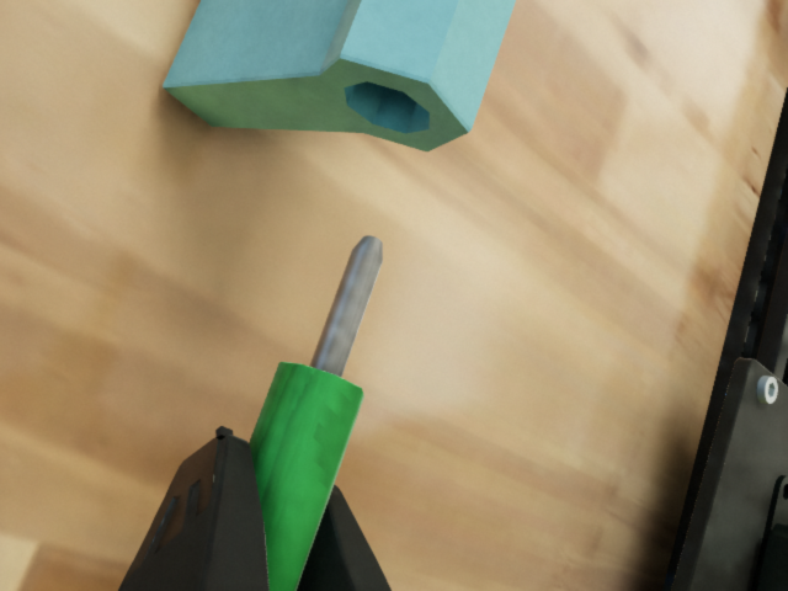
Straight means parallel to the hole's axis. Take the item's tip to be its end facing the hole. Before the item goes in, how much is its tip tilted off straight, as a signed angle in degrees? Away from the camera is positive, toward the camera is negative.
+2°
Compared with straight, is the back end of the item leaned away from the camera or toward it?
Toward the camera
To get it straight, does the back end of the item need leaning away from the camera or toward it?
Away from the camera
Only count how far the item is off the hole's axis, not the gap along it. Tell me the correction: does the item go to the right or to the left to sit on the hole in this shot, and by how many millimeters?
To the left, 5.0 millimeters
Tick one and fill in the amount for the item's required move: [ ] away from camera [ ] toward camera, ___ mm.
Toward camera, 5.2 mm
